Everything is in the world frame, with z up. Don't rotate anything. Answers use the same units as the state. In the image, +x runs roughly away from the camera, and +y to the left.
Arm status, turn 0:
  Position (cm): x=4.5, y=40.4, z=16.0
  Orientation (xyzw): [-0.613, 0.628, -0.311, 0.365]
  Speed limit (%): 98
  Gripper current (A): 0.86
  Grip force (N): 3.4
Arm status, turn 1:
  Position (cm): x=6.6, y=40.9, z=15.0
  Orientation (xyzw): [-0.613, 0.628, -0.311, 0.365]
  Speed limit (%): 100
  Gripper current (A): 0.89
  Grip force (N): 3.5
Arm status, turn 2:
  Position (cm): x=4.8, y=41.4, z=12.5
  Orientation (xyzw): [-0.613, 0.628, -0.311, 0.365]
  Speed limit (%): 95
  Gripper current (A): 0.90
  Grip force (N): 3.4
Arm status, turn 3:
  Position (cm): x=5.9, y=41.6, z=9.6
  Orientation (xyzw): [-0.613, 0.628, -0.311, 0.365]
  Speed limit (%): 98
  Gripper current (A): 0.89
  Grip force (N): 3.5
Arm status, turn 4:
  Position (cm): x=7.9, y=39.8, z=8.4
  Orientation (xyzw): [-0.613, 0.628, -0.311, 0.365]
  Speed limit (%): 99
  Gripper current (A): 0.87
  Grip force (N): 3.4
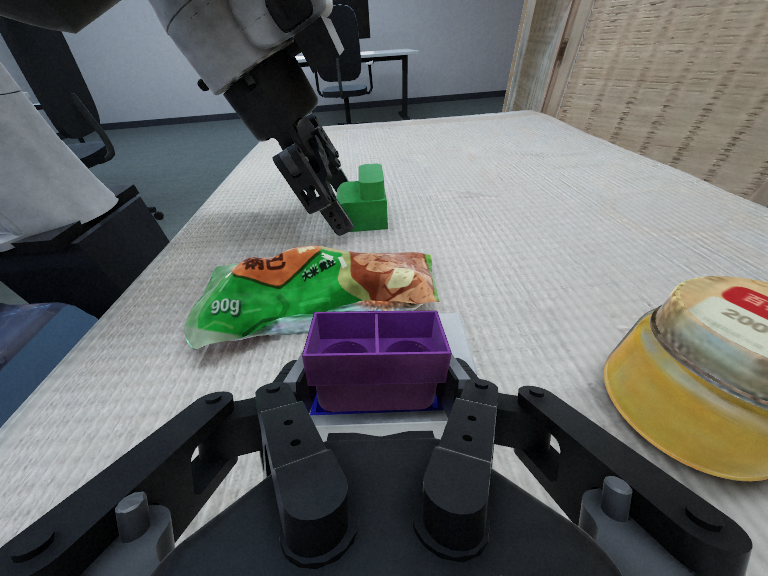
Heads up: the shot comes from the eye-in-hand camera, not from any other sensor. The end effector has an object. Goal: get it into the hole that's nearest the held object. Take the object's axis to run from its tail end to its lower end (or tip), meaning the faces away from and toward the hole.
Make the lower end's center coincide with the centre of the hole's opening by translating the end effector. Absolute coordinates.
x=8.6, y=39.8, z=7.9
